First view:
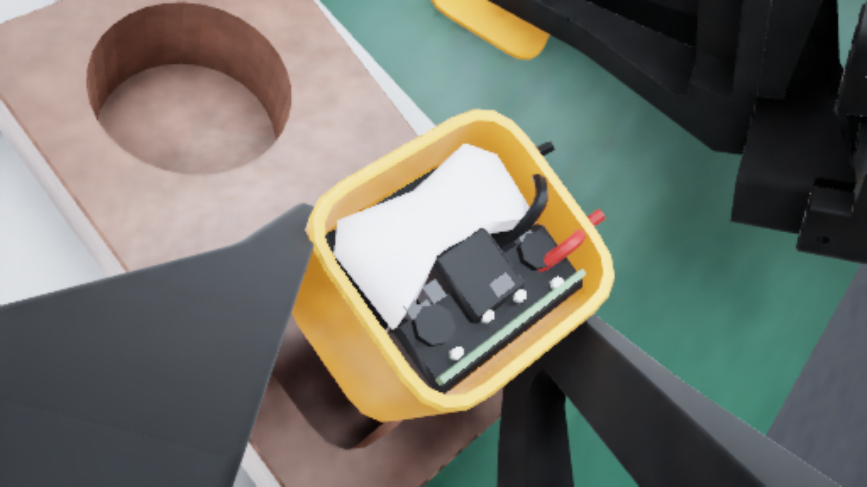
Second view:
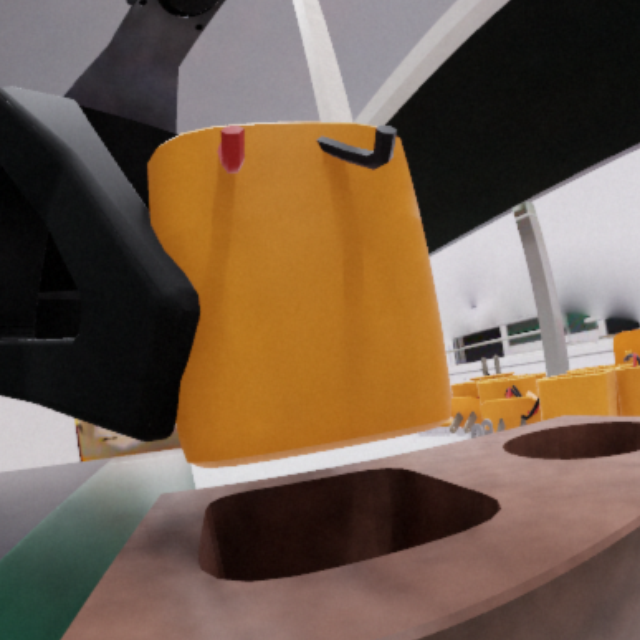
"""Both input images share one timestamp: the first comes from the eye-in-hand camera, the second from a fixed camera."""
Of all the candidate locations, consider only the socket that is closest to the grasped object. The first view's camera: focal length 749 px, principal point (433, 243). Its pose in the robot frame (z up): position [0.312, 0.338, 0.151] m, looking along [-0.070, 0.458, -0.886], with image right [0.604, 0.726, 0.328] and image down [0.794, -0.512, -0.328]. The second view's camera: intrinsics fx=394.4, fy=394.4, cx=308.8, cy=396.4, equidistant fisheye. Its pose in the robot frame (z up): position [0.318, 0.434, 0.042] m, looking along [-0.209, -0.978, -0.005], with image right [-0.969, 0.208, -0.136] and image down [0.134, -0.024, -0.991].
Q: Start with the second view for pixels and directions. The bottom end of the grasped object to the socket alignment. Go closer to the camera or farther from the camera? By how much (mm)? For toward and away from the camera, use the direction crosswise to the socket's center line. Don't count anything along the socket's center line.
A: farther, 2.4 mm
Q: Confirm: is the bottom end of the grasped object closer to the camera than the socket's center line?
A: yes
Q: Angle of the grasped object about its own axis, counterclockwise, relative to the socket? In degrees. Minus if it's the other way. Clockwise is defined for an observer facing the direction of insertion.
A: -2
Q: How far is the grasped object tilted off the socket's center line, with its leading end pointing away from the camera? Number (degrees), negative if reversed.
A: -2
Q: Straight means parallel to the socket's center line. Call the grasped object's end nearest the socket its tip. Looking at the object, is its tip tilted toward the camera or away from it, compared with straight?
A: toward
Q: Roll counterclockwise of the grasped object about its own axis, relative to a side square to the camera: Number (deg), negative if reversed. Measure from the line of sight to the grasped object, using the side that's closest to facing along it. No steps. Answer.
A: 9
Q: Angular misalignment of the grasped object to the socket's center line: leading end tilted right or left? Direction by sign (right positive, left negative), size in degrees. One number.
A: 1
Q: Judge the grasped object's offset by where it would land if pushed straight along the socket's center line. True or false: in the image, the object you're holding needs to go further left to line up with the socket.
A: False
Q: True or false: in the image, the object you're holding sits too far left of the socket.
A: True
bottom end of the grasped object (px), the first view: (399, 307)
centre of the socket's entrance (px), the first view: (367, 318)
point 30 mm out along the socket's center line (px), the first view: (421, 266)
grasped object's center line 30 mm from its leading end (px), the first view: (460, 257)
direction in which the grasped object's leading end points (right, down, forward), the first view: [-0.31, 0.30, 0.91]
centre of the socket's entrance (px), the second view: (331, 506)
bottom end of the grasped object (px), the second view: (309, 441)
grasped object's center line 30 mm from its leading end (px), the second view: (275, 223)
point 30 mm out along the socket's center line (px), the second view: (301, 287)
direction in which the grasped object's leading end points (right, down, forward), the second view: [0.16, 0.99, -0.03]
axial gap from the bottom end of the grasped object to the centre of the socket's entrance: 9.6 mm
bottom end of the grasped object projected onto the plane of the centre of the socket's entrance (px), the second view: (319, 513)
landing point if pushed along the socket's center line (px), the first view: (383, 321)
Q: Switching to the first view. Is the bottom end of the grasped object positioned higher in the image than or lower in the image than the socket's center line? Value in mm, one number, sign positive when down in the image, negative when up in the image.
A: 0.4
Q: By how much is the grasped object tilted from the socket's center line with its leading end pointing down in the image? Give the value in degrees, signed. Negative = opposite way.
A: -2
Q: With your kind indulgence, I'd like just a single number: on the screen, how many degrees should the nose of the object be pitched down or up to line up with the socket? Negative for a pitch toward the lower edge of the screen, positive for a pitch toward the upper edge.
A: -2°
